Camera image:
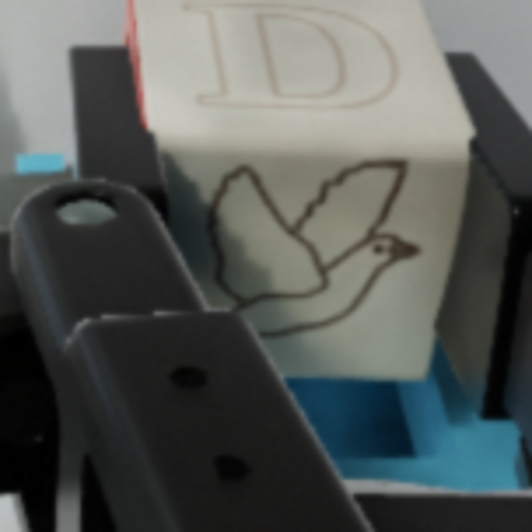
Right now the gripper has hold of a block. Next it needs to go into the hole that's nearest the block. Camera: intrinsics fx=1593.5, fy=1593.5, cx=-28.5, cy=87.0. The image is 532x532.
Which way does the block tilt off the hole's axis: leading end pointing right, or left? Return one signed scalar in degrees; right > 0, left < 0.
-1.2
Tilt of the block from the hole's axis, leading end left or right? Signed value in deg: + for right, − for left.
-1.2
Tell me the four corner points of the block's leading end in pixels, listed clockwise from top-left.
[109, 202], [375, 211], [428, 390], [121, 378]
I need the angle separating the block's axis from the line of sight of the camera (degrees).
51.1°
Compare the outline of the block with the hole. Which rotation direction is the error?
Clockwise
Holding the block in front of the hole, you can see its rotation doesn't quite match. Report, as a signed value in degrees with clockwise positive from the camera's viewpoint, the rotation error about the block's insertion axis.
+2.9 degrees
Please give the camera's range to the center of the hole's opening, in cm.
18.3 cm
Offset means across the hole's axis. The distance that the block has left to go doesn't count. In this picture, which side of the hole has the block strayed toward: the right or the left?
It has strayed toward the left.
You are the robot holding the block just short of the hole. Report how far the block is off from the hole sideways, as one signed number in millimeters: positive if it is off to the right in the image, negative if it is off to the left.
-3 mm
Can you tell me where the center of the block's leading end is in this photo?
[257, 289]
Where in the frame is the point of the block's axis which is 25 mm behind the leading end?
[285, 95]
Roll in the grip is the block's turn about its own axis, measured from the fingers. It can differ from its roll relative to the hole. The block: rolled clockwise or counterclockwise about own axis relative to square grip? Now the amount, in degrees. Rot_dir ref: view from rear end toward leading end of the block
clockwise, 1.1°
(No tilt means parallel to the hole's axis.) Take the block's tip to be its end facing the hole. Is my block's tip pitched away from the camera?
No.
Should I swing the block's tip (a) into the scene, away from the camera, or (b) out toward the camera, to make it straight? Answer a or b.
a
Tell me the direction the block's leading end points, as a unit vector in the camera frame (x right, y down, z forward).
[-0.02, 0.84, 0.54]
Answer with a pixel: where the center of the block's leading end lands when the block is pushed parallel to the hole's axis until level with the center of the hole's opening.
[250, 341]
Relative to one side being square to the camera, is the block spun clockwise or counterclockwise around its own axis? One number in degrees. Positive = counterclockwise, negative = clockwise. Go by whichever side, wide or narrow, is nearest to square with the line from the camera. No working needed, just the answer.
11.9
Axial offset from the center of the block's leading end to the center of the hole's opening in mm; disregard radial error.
8 mm
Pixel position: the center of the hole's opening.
[279, 346]
